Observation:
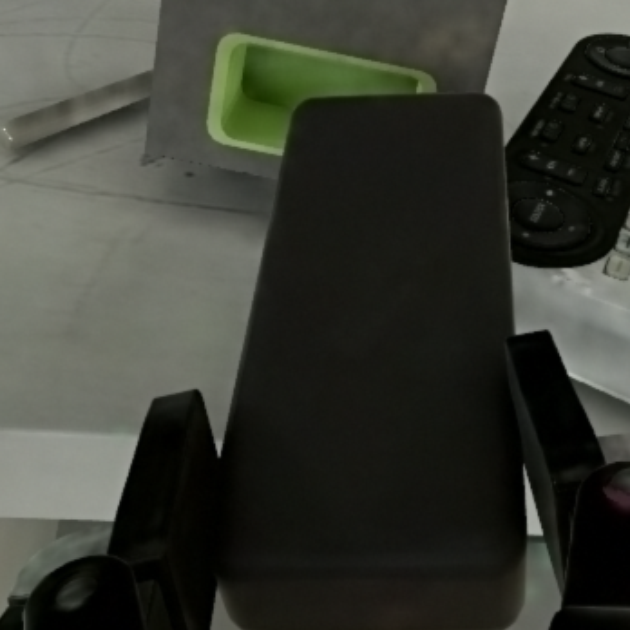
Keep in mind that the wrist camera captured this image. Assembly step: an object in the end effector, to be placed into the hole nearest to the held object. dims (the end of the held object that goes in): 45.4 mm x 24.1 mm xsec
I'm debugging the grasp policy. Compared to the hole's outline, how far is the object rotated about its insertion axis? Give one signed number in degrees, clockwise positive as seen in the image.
-15°
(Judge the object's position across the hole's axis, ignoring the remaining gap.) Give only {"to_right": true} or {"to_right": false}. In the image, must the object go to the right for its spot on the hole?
{"to_right": false}
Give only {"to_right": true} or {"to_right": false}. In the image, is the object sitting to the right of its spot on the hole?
{"to_right": true}
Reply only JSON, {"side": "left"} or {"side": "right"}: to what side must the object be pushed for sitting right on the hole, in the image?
{"side": "left"}
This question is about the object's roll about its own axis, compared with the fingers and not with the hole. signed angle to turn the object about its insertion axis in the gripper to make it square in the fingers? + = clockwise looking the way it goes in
-3°
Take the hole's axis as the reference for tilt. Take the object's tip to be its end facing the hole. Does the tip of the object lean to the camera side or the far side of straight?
It leans to the camera side, by 17°.
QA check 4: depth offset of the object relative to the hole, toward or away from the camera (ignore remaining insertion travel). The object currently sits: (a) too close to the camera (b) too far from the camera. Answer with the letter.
a
